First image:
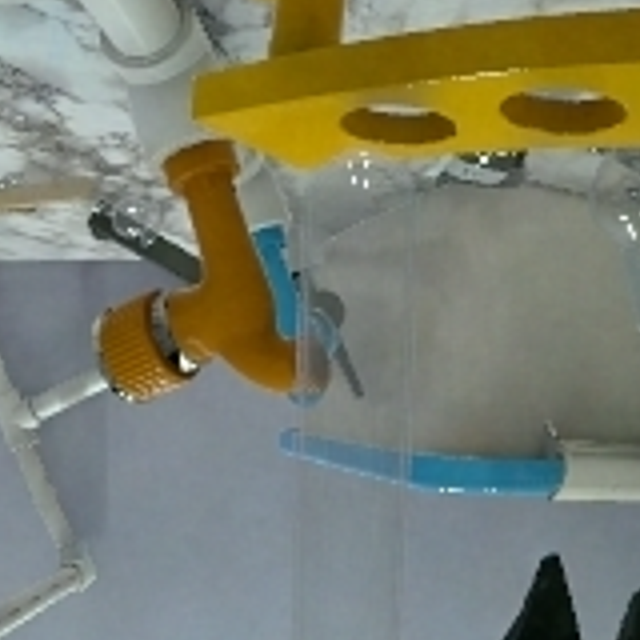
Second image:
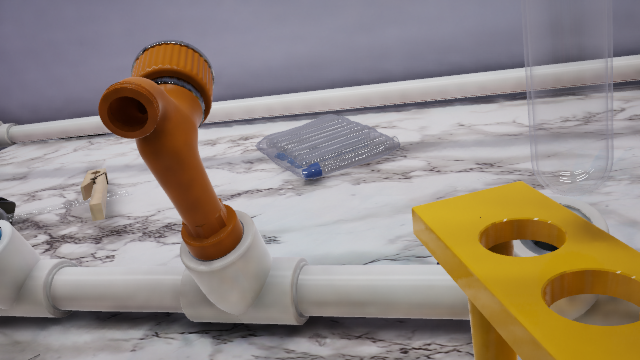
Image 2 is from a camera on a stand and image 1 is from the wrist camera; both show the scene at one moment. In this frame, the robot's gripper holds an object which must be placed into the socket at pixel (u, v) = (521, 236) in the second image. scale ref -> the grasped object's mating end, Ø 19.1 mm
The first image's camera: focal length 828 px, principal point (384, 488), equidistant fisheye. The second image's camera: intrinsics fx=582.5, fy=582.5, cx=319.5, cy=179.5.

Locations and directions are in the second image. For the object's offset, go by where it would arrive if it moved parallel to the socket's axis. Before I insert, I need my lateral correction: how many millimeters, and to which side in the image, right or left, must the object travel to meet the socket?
13.0 mm, left

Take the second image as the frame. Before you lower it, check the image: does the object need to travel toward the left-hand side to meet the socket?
Yes

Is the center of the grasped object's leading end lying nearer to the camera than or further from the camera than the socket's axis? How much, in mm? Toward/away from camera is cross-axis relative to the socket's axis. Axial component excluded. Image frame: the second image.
6.1 mm further
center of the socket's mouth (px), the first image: (398, 126)
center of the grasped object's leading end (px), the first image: (363, 151)
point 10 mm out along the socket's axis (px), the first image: (395, 176)
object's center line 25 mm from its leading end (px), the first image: (357, 294)
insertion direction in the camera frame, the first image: [0.06, -0.99, -0.10]
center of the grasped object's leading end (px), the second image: (572, 192)
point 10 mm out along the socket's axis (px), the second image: (519, 202)
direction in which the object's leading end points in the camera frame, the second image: [0.19, 0.92, 0.36]
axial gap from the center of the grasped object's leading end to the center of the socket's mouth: 9.5 mm
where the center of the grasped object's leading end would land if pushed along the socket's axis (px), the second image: (573, 225)
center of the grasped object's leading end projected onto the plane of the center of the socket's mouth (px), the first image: (366, 100)

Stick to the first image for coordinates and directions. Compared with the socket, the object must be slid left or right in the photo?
Right

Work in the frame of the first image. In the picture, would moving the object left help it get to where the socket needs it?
No

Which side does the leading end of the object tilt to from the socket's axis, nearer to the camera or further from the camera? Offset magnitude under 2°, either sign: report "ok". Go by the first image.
ok

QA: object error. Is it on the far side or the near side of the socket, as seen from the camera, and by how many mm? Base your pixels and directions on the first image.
Near side, 13.1 mm
